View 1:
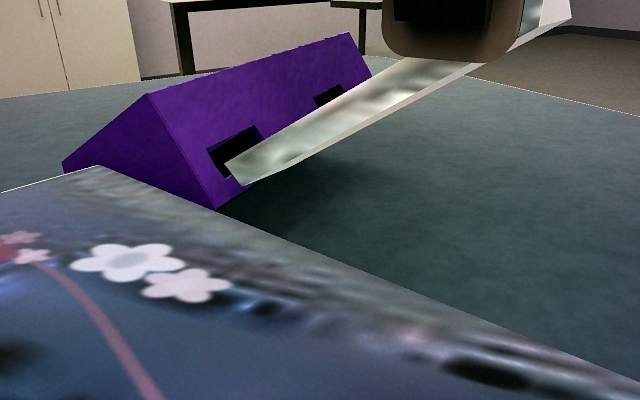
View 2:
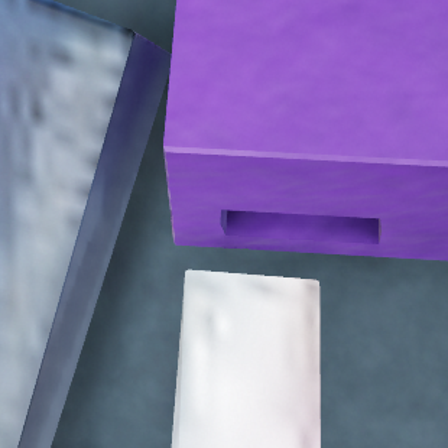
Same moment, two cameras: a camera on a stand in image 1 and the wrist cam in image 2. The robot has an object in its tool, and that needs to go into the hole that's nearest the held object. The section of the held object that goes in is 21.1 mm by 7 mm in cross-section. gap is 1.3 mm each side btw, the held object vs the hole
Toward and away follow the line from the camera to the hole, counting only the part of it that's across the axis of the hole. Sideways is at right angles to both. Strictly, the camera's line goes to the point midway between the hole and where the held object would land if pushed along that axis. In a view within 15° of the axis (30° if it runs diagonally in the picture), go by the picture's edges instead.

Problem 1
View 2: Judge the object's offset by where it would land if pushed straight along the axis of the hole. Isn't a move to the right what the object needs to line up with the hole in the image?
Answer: Yes
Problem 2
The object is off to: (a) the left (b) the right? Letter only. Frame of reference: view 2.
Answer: a
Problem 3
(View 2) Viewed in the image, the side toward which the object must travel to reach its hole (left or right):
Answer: Right
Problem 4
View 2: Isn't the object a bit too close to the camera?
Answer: No
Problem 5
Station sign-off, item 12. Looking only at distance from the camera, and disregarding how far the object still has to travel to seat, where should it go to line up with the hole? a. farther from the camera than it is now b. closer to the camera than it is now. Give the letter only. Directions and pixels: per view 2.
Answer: b
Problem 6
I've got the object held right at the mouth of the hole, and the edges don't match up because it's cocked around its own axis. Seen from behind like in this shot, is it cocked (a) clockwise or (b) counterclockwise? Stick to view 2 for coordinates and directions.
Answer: a
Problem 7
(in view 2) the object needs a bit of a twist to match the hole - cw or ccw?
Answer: ccw
